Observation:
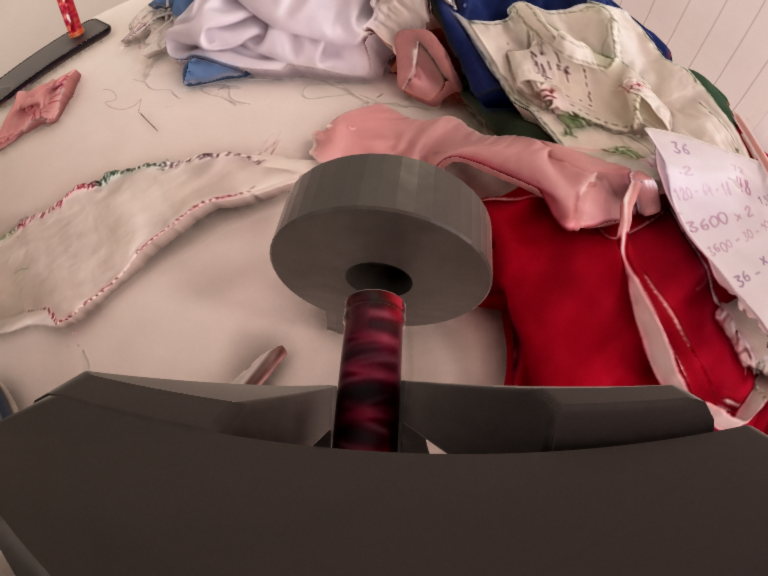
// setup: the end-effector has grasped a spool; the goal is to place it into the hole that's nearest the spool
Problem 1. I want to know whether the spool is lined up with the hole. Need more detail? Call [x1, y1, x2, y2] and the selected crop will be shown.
[250, 170, 550, 470]
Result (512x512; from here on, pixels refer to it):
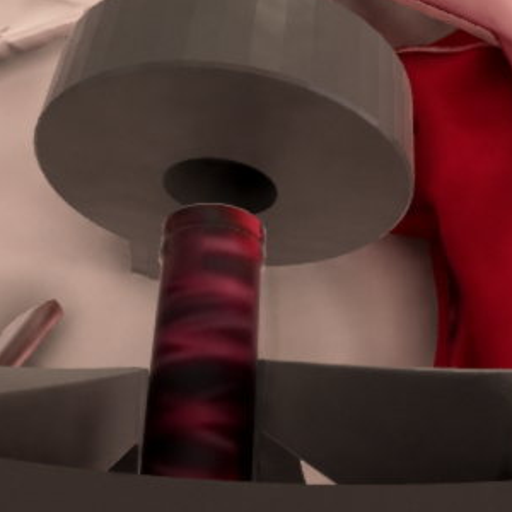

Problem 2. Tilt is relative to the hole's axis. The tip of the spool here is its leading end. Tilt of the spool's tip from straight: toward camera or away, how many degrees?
Away, 2.5°

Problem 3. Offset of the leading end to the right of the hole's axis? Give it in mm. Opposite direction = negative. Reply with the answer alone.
0.1

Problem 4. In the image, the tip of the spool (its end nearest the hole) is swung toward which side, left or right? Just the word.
left

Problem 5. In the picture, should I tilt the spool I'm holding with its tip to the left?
No

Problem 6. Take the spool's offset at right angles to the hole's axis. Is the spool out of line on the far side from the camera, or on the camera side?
On the camera side, 1.6 mm.

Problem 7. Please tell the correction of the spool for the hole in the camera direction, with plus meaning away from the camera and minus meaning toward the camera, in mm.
+1.6 mm
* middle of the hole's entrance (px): (219, 189)
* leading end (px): (214, 226)
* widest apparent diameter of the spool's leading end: 103 px
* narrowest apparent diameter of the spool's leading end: 49 px
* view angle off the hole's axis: 60.7°
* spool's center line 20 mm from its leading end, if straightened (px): (197, 338)
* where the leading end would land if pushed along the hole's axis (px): (220, 185)
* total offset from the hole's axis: 1.6 mm
